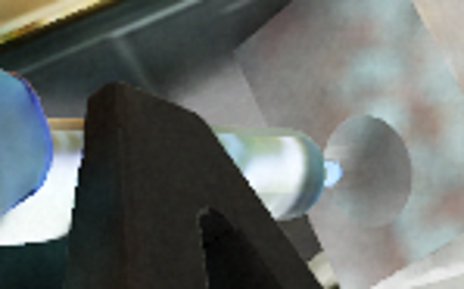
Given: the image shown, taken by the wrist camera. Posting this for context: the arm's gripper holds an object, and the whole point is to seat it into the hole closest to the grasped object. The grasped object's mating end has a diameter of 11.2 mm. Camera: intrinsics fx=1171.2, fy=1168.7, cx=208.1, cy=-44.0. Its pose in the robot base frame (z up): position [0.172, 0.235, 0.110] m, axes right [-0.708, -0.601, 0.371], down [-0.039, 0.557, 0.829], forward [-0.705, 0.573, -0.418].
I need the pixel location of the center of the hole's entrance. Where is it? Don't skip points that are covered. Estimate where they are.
[366, 170]
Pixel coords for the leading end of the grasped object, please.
[330, 171]
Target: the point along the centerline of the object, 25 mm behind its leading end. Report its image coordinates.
[235, 173]
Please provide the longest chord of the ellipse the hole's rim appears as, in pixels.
113 px
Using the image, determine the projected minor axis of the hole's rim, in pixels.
88 px
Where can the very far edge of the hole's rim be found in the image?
[324, 176]
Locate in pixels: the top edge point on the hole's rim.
[357, 114]
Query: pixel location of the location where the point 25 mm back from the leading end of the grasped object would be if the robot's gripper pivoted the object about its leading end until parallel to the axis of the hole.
[198, 190]
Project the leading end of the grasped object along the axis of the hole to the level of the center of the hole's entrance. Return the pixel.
[356, 168]
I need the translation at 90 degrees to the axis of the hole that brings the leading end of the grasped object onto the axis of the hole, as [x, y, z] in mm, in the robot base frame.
[0.0, -1.4, 1.1]
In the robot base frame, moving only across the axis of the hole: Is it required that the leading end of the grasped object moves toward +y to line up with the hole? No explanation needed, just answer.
no
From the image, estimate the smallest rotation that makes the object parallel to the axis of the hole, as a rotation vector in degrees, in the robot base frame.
[0, 2, 14]
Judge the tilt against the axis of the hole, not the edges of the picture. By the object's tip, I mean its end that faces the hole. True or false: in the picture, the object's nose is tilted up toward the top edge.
False
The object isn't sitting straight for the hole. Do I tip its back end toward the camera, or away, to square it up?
Away
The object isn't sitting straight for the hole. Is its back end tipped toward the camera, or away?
Toward
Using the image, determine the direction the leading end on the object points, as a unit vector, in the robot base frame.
[-0.97, 0.23, -0.03]
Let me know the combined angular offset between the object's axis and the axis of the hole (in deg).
14°
